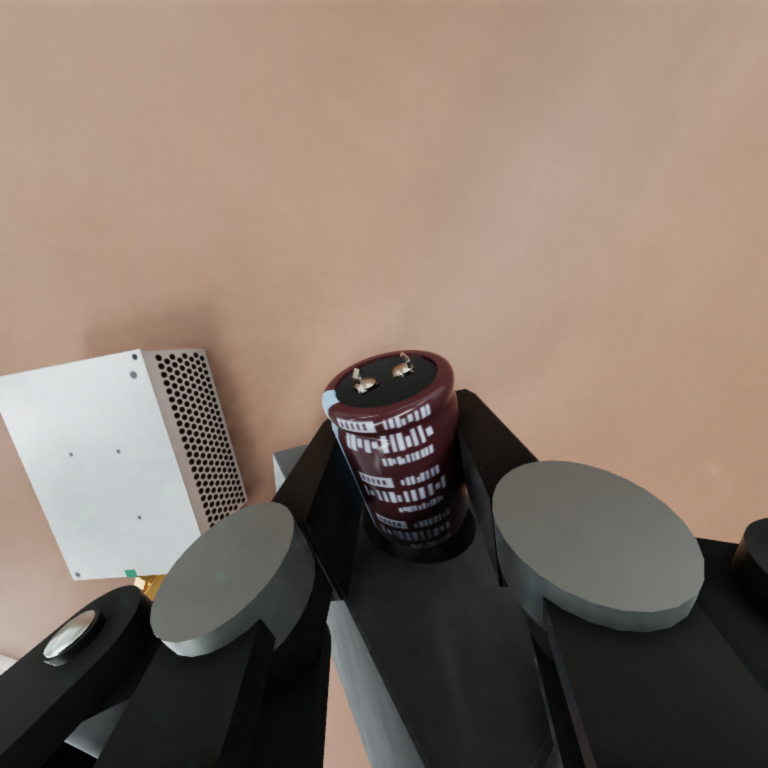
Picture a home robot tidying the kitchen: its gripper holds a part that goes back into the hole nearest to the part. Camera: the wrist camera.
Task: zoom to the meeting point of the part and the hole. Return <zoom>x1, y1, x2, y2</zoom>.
<zoom>250, 320, 550, 620</zoom>
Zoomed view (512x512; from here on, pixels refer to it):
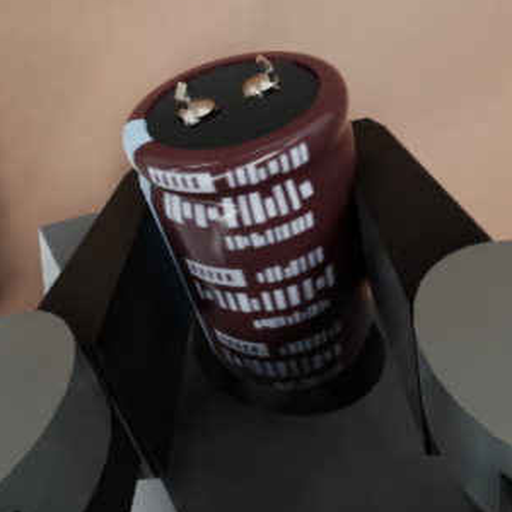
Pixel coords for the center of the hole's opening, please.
(285,331)
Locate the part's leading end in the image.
(286,304)
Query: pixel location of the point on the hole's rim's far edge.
(286,278)
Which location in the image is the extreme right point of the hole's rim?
(383,340)
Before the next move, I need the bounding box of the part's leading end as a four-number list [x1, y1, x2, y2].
[206, 240, 373, 393]
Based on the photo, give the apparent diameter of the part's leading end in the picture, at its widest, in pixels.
167 px
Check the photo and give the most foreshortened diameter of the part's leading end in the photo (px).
152 px
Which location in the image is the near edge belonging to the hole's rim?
(284,414)
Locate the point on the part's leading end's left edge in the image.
(207,306)
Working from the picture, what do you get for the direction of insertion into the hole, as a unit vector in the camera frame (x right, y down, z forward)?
[0.01, 0.98, 0.17]
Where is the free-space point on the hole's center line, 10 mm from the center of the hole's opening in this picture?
(286,284)
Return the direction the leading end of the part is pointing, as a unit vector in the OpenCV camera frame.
[0.24, 0.85, 0.47]
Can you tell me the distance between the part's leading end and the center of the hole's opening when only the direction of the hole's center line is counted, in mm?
5.8 mm
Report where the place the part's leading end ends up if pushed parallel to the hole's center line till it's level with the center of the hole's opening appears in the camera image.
(285,331)
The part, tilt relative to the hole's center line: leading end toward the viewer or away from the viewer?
away
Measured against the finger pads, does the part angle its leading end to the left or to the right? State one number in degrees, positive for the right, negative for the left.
0
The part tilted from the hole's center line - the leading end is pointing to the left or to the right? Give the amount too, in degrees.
right, 10°
